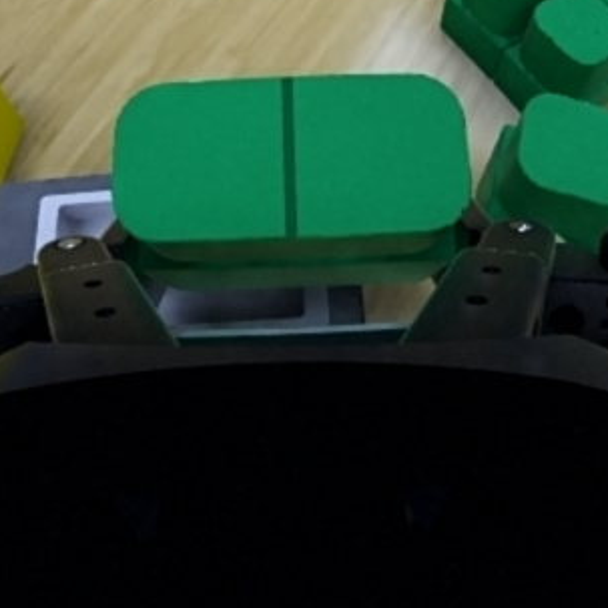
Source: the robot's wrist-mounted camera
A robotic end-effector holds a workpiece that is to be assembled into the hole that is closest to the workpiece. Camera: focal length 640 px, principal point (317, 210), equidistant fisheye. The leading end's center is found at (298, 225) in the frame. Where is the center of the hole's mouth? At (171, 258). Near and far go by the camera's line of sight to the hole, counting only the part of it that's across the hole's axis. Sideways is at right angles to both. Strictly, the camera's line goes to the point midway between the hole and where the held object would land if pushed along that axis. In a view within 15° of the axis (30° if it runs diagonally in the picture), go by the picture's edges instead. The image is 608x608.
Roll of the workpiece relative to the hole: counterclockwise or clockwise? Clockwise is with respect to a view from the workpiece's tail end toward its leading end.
Clockwise
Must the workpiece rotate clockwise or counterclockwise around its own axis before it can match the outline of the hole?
Counterclockwise
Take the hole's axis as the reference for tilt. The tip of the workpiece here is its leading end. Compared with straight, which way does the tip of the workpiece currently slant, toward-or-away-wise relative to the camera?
Away from the camera
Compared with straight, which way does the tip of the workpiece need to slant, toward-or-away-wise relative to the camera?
Toward the camera
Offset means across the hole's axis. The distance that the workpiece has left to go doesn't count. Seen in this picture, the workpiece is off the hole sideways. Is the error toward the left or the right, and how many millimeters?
Toward the right, 33.5 mm
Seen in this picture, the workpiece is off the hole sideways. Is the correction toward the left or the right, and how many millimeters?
Toward the left, 33.5 mm
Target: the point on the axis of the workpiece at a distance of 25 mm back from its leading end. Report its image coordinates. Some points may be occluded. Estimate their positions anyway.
(295, 202)
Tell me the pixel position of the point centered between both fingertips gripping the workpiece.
(296, 227)
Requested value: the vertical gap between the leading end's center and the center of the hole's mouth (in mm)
6.4
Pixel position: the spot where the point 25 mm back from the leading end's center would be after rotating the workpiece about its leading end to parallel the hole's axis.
(292, 179)
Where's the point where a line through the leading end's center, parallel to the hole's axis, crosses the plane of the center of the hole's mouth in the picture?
(299, 235)
